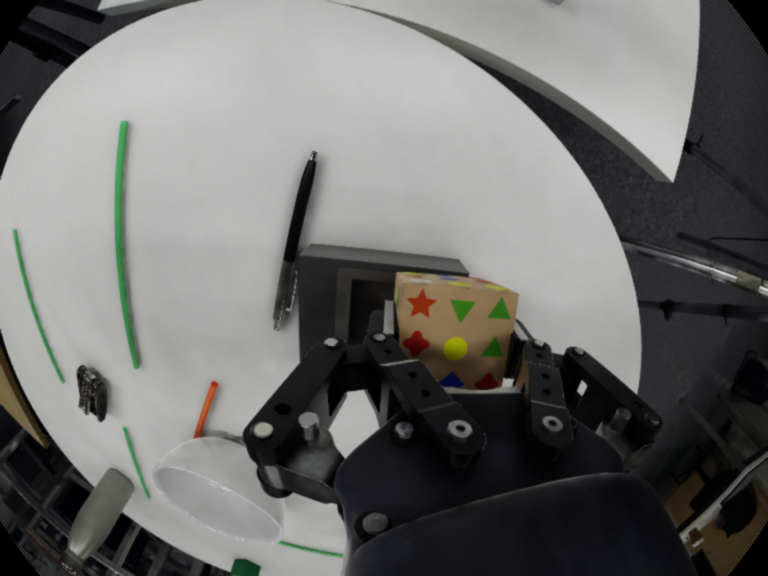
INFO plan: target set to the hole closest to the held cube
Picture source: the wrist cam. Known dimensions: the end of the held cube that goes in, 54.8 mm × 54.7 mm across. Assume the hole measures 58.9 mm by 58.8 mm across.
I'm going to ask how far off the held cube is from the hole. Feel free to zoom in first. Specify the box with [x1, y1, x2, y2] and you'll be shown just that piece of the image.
[290, 210, 600, 520]
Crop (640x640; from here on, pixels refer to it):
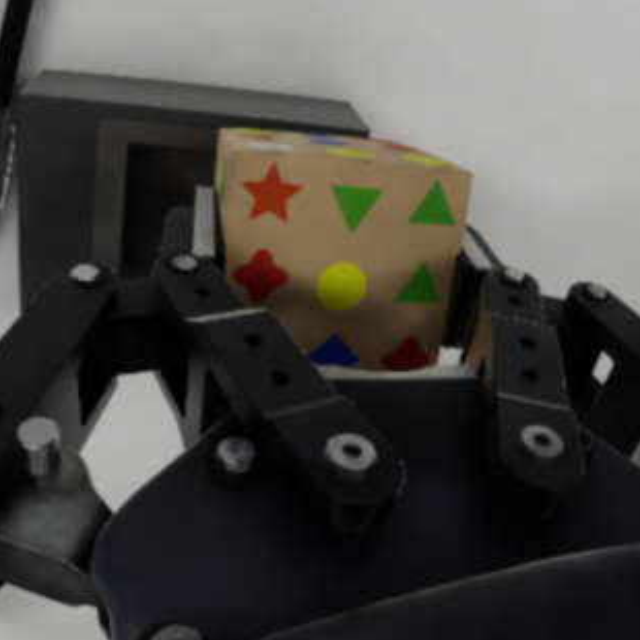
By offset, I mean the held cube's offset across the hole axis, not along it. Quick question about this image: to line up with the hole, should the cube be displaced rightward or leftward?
It should be displaced leftward.
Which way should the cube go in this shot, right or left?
It should go left.
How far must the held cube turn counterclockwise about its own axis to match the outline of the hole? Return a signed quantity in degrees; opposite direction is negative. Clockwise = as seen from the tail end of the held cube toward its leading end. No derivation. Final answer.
-2.1
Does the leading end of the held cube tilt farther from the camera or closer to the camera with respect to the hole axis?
Farther
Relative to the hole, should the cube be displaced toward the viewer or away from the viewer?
Away from the viewer
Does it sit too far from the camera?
No.
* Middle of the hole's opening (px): (208, 240)
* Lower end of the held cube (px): (302, 222)
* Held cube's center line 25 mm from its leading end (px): (317, 246)
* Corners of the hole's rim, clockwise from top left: (119, 140), (318, 162), (285, 325), (109, 308)
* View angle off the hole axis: 28.3°
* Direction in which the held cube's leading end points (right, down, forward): [0.01, -0.15, 0.99]
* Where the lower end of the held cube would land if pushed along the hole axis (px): (299, 214)
